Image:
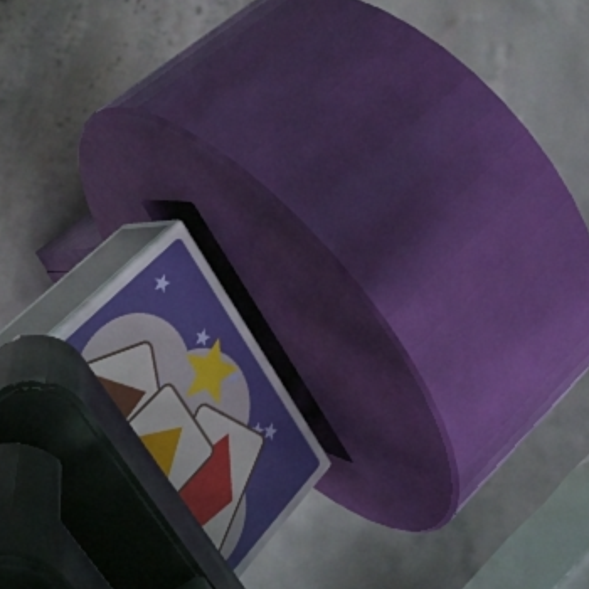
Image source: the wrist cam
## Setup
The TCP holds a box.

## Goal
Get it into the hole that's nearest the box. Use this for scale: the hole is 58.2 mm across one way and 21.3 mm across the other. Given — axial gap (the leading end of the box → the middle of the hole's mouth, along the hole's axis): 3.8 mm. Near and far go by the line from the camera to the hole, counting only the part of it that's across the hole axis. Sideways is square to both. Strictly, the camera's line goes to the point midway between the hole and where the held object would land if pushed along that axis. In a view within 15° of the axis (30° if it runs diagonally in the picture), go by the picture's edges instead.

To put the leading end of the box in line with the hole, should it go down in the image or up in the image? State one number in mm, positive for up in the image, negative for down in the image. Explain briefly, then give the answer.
Leading end at [231, 343], hole at [246, 331]
Gap along the axis ≈ 3.8 mm
Pushed straight in, it lands at [246, 330]
Its miss has a component of 0.8 px up in the image
Scale that way ≈ 5.53 px/mm
Offset = 0.8 / 5.53 = 0.1 mm
Answer: -0.1

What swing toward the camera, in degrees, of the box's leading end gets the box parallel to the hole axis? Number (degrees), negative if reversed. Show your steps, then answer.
If it were straight, the box would be seen about 72° from end-on
It's seen about 64° from end-on
Its rear end leans 72 - 64 = 8° toward the camera, so its leading end points away from the camera
Answer: 8

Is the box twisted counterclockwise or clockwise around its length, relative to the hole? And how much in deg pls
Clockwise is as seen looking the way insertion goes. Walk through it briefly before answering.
Across its leading end, its midline runs from [153, 219] to [302, 456]
Matched to the hole, that would run from [152, 219] to [303, 456]
So it's rolled about 1° clockwise
Answer: clockwise, 1°

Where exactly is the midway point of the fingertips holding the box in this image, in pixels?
[62, 505]

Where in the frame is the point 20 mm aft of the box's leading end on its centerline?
[157, 419]

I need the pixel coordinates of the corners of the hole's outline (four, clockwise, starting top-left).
[138, 199], [192, 201], [354, 463], [290, 438]

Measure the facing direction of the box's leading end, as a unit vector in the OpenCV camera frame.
[0.63, -0.58, 0.52]

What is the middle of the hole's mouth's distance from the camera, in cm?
19.0 cm

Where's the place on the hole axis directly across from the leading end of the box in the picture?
[231, 344]

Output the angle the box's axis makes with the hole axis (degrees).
9°
